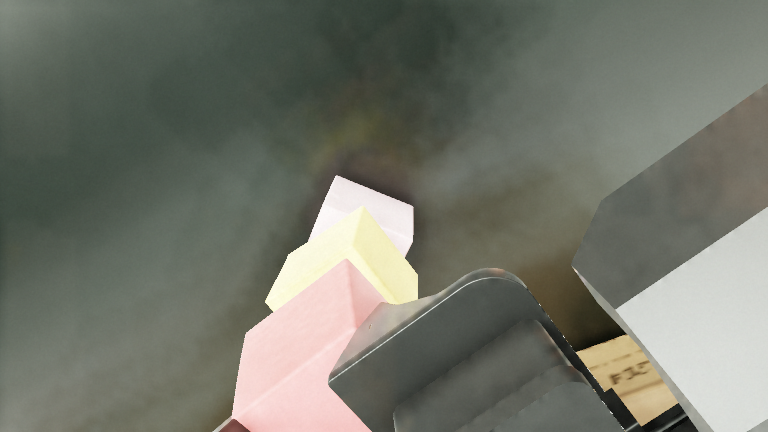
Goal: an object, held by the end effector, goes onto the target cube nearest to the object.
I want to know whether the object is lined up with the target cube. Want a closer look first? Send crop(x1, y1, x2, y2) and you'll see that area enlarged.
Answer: crop(130, 42, 520, 432)
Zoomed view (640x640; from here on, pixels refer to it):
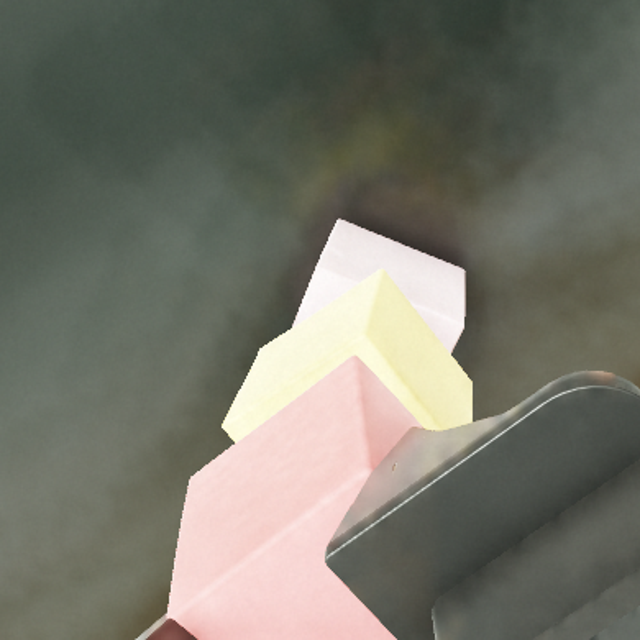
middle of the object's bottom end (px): (340, 484)
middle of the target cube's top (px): (345, 449)
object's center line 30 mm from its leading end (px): (351, 603)
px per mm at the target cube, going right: 5.2
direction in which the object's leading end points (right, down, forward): [-0.12, -0.36, 0.92]
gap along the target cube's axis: 19.2 mm
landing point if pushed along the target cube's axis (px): (354, 426)
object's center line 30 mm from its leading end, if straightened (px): (312, 605)
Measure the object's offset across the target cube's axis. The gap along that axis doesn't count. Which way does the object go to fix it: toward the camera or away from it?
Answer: Away from the camera, 5.3 mm.
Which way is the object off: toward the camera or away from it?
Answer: Toward the camera, 5.3 mm.
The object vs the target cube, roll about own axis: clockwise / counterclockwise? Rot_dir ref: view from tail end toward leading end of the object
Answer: counterclockwise
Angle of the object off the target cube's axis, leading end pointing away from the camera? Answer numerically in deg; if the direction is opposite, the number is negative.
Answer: 3
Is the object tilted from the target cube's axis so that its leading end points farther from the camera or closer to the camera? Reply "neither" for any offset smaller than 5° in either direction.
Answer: neither
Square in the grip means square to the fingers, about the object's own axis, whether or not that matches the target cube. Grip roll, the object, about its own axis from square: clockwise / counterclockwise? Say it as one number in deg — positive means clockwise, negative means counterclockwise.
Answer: -1
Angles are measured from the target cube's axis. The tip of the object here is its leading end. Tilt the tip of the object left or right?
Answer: Right
